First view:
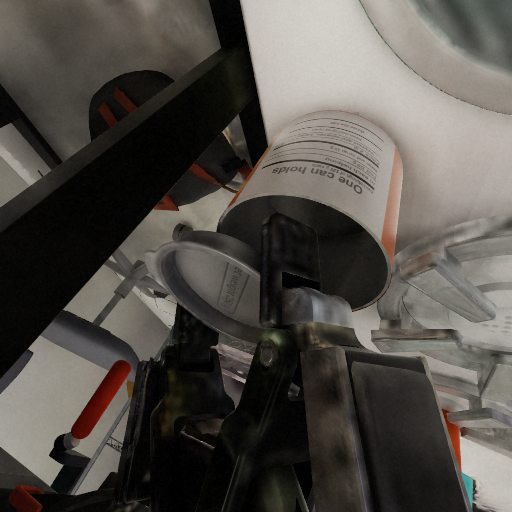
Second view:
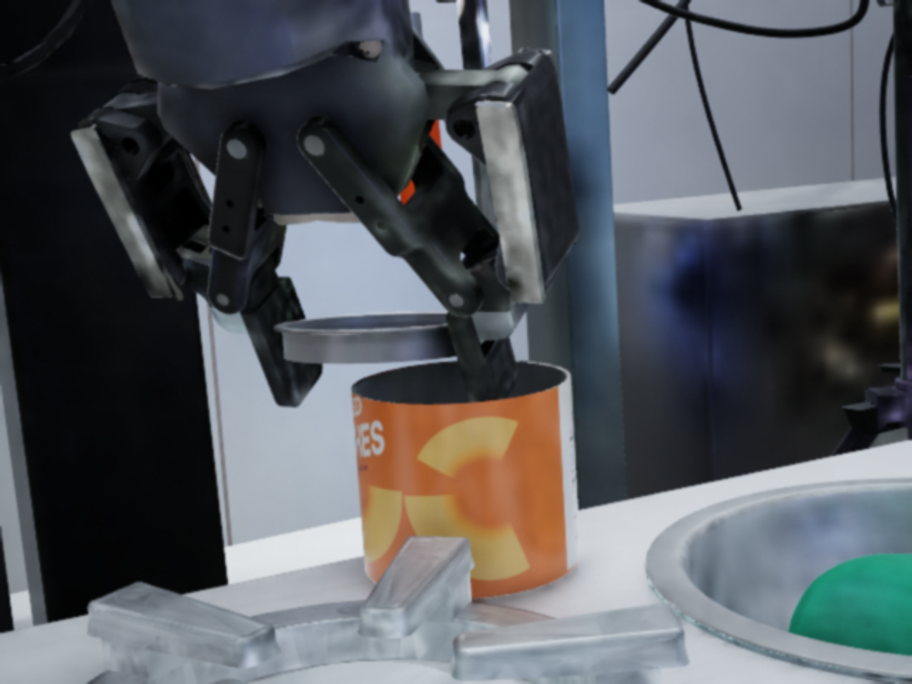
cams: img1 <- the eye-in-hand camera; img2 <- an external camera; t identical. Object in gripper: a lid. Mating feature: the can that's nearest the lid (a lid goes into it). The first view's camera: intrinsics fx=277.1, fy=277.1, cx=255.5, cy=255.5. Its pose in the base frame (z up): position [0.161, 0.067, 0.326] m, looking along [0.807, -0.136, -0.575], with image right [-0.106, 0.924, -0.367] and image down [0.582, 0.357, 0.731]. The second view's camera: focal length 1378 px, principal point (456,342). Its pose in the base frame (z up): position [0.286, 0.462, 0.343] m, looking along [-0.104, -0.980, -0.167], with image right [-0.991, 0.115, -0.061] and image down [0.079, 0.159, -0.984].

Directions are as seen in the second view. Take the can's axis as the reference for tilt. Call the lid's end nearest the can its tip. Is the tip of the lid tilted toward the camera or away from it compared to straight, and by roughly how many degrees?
Toward the camera, 4°
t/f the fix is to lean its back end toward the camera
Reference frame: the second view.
true
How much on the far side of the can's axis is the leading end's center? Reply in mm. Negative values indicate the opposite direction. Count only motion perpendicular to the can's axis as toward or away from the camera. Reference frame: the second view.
19
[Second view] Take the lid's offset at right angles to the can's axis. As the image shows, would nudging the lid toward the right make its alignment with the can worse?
No
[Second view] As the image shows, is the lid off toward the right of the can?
No
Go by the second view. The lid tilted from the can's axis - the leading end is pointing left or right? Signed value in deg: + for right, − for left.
-1
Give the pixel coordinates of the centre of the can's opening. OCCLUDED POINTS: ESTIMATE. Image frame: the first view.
(295,264)
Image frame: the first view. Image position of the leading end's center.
(233,285)
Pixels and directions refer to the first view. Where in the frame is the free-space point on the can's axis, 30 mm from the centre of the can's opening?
(267,337)
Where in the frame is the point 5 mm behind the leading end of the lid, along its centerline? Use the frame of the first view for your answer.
(227,294)
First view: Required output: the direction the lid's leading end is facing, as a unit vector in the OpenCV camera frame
[0.43, -0.69, 0.59]
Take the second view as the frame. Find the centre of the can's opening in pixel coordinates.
(460,381)
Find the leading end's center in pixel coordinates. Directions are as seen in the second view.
(383,352)
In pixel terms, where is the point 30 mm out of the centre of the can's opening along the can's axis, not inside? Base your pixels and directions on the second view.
(454,280)
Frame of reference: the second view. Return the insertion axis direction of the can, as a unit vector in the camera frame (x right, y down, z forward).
[0.06, 0.98, 0.17]
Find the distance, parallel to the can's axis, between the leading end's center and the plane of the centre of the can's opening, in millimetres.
7 mm
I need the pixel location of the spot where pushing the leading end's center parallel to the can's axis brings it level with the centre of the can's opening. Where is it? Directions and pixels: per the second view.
(385,374)
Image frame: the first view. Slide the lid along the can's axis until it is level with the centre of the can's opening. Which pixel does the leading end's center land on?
(239,273)
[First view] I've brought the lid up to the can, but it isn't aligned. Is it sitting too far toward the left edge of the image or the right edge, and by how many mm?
The left edge, 19 mm
